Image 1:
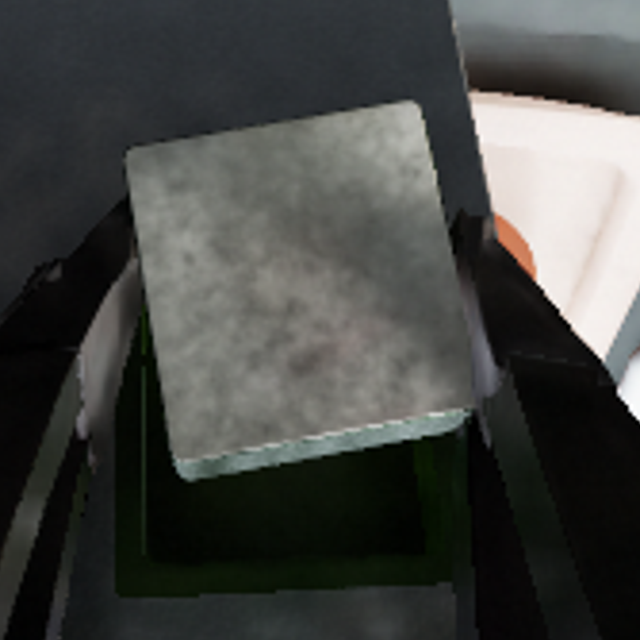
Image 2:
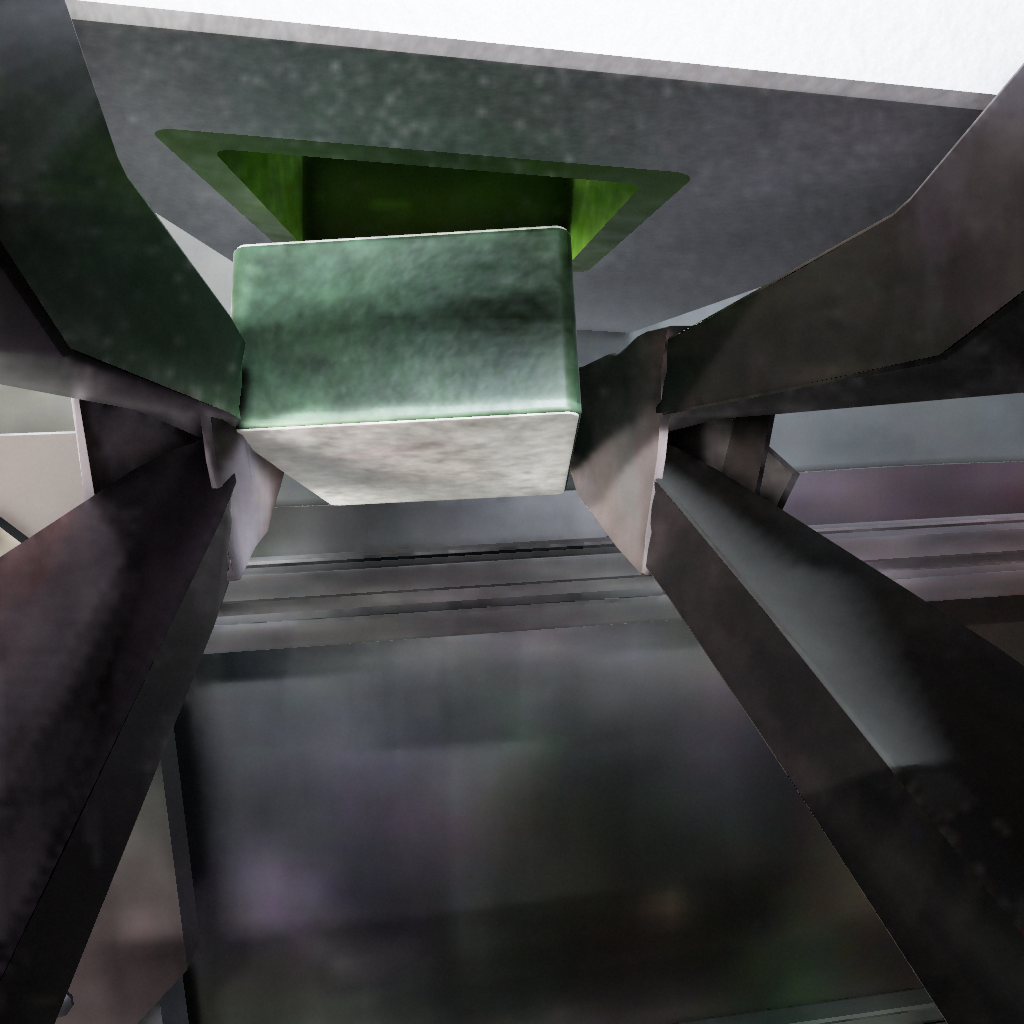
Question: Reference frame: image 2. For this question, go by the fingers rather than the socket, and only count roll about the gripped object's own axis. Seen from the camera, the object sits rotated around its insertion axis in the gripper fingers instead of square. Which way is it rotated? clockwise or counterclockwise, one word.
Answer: counterclockwise
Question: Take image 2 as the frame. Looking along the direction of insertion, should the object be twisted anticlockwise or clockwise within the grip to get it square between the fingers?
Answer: clockwise
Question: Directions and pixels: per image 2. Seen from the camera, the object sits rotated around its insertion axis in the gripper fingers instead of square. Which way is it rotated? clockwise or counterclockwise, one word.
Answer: counterclockwise
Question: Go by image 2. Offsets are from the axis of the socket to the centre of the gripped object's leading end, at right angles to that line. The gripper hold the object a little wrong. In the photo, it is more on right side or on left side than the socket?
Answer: Left side
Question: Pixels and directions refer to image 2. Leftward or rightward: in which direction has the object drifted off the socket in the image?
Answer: Leftward
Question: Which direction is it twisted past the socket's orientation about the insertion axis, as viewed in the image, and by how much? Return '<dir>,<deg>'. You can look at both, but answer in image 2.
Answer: counterclockwise,7.5
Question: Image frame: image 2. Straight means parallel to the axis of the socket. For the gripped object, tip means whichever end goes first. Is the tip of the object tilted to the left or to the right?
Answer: The tip is tilted to the left.
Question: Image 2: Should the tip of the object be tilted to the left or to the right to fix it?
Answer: The tip should be tilted to the right.
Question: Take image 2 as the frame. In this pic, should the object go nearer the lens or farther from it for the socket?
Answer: Nearer
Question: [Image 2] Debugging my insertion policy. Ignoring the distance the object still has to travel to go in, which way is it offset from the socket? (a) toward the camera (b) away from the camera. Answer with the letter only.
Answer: b
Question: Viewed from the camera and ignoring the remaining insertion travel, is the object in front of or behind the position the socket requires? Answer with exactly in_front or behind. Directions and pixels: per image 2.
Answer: behind
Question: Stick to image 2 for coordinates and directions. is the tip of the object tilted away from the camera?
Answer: yes
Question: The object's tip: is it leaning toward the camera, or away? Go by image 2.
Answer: away
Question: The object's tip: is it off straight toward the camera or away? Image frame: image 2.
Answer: Away, by 21.0°.
